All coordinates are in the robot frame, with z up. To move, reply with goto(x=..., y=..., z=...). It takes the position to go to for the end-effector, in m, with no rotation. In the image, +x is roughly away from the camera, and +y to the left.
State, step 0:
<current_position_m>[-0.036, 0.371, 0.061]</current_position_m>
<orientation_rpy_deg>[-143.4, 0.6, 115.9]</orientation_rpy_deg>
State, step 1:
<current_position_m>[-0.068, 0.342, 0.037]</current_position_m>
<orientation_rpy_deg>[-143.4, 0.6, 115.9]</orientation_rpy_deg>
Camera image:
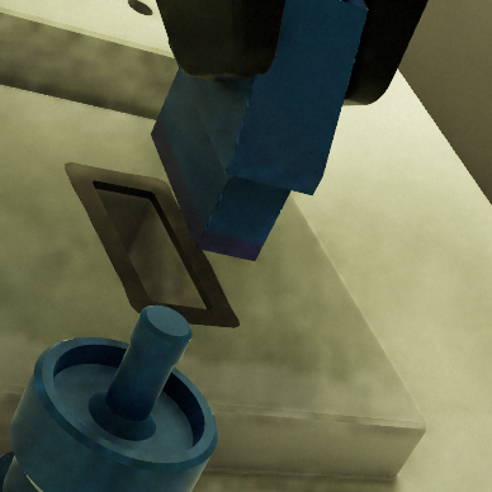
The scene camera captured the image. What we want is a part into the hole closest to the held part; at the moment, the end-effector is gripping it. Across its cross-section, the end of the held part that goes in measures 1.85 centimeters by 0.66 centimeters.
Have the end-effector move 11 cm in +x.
goto(x=0.042, y=0.342, z=0.037)
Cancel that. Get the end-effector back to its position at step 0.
goto(x=-0.036, y=0.371, z=0.061)
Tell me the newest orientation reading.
[-143.4, 0.6, 115.9]
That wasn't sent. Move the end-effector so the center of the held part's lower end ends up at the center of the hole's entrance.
goto(x=-0.068, y=0.345, z=0.030)
